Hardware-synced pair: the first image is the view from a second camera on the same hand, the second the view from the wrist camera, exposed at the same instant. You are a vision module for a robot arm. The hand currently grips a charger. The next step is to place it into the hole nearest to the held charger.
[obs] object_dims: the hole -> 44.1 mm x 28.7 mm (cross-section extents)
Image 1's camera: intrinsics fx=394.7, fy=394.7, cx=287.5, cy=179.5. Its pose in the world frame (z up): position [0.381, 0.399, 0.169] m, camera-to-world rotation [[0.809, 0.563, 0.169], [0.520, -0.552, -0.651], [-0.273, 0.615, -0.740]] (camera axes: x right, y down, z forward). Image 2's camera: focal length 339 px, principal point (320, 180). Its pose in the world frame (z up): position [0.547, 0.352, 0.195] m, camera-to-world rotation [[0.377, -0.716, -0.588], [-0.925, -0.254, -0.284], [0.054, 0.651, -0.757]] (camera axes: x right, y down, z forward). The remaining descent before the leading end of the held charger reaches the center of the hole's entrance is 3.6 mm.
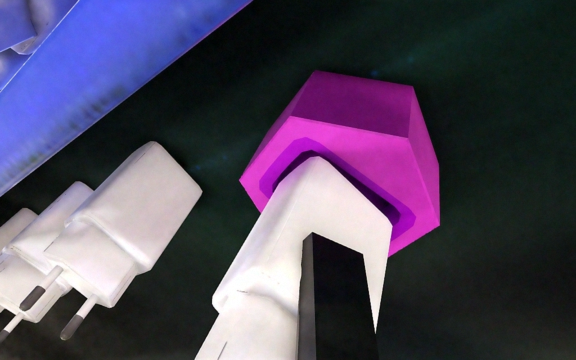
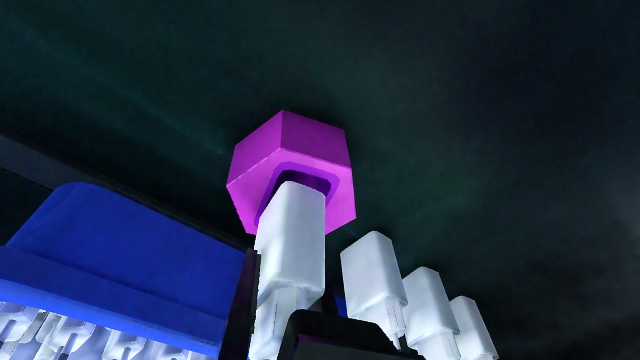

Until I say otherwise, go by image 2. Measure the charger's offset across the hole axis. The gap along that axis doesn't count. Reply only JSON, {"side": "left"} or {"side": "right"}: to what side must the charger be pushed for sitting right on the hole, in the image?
{"side": "right"}
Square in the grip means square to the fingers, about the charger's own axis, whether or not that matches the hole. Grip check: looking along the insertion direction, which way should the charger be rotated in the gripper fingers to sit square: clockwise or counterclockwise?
Counterclockwise
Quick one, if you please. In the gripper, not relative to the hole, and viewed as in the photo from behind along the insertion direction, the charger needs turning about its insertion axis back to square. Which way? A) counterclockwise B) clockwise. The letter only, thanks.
A
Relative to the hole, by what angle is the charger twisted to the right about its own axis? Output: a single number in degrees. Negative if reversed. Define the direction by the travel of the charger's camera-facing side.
6.2
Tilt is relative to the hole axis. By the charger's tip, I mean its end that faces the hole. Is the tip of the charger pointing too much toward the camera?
Yes
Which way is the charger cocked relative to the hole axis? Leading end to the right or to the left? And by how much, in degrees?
right, 3.9 degrees
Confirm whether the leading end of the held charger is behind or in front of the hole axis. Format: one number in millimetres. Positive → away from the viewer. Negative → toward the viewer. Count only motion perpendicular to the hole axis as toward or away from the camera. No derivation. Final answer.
-0.1
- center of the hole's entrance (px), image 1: (334, 202)
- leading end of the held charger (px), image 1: (334, 205)
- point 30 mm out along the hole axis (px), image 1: (316, 266)
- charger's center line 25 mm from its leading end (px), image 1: (317, 254)
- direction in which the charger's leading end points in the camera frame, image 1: [0.31, -0.55, 0.78]
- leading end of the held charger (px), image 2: (291, 208)
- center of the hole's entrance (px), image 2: (294, 203)
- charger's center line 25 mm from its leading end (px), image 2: (286, 246)
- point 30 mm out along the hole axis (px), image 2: (294, 247)
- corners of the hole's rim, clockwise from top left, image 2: (282, 166), (335, 181), (305, 234), (258, 223)
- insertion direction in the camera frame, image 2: [-0.05, -0.65, 0.76]
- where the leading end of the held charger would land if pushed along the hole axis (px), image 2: (291, 203)
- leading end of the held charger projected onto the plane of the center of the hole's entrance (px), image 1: (336, 199)
